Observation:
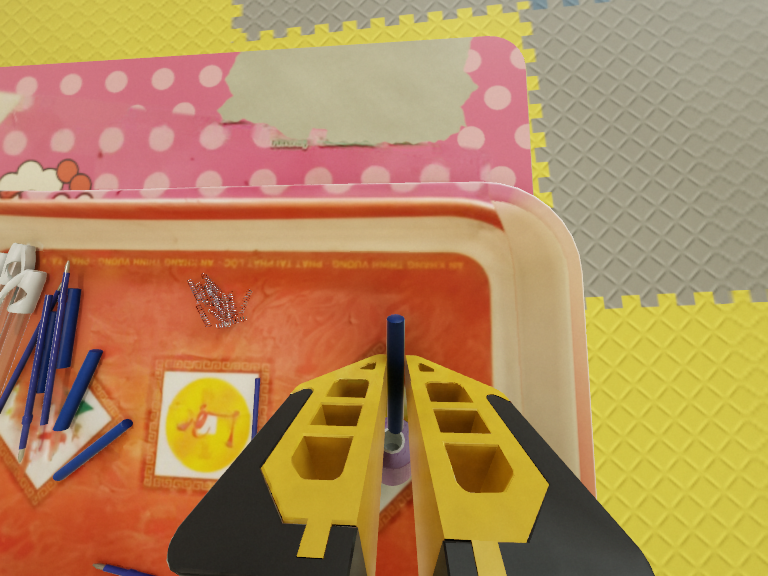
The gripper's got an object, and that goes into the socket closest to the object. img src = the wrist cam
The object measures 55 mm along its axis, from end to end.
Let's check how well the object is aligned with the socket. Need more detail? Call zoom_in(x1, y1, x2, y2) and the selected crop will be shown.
zoom_in(320, 370, 440, 490)
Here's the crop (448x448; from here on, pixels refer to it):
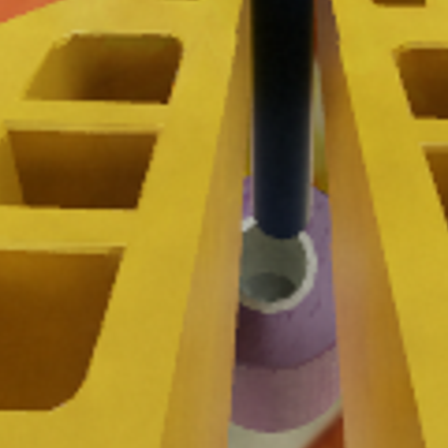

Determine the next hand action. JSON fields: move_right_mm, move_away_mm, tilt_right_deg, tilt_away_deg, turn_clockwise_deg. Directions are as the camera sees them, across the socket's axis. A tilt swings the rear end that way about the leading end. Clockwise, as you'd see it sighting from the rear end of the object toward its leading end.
{"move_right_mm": -1.5, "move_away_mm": 2.5, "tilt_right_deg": 0, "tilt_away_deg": -5, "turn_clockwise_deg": 0}
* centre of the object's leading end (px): x=281, y=215
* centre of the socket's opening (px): x=268, y=261
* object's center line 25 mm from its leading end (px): x=282, y=49
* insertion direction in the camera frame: [0.01, 0.90, 0.43]
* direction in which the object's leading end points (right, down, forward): [0.02, 0.94, 0.35]
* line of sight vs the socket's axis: 31°
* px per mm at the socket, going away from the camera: 8.0
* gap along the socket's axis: 13 mm
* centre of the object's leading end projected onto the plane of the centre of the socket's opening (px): x=280, y=282
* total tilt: 5°
